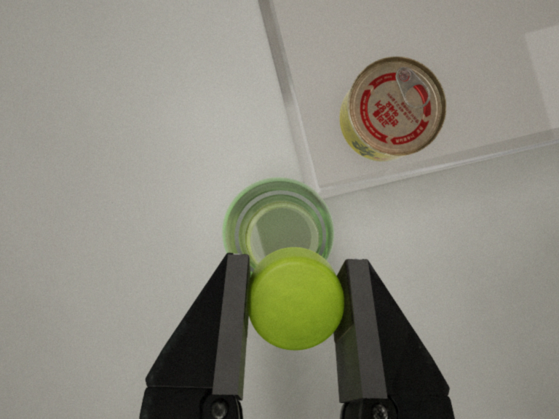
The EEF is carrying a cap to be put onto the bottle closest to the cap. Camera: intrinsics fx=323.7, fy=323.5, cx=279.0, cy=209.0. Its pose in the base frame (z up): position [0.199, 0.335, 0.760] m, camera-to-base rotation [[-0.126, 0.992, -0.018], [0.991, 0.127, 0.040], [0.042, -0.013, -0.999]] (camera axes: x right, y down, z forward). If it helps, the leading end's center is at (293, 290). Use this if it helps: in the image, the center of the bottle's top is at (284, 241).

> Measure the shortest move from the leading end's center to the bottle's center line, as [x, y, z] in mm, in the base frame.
[-14.9, -4.1, 0.0]
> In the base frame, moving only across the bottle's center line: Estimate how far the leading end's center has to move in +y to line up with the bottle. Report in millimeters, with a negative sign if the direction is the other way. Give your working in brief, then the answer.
Move right ≈ -2.2 mm, along [-0.13, 0.99, 0.00]
Move down in the image ≈ -15.3 mm, along [0.99, 0.13, 0.00]
y: -2.2 × 0.99 + -15.3 × 0.13 = -4.2 mm
=> -4.2
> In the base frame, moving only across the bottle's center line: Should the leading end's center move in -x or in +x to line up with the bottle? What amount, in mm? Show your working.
Move right ≈ -2.2 mm, along [-0.13, 0.99, 0.00]
Move down in the image ≈ -15.3 mm, along [0.99, 0.13, 0.00]
x: -2.2 × -0.13 + -15.3 × 0.99 = -14.9 mm
=> -x, 14.9 mm
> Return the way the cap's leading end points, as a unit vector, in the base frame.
[-0.13, -0.01, -0.99]
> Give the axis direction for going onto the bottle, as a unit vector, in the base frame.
[0.00, 0.00, -1.00]
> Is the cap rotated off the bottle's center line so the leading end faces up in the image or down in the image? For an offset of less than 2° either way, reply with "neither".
up
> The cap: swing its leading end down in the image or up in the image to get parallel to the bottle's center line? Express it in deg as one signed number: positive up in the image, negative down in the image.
-8
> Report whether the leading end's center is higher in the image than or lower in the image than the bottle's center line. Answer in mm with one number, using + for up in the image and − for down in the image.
-15.3
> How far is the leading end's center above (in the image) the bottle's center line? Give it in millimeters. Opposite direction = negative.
-15.3
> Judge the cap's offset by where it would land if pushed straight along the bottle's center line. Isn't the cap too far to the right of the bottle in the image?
Yes
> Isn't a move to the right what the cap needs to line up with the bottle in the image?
No
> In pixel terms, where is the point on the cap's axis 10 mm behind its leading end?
(295, 303)
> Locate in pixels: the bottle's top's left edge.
(249, 241)
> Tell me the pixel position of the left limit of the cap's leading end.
(248, 291)
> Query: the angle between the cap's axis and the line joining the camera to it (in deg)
22°
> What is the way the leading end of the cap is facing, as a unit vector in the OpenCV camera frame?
[-0.03, -0.12, 0.99]
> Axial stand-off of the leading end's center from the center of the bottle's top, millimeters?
Hard to tell when looking along the axis: roughly 13 to 26 mm. A look from the side would help.
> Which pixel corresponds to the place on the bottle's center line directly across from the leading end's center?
(286, 245)
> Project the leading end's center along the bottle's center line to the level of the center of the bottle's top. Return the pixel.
(290, 281)
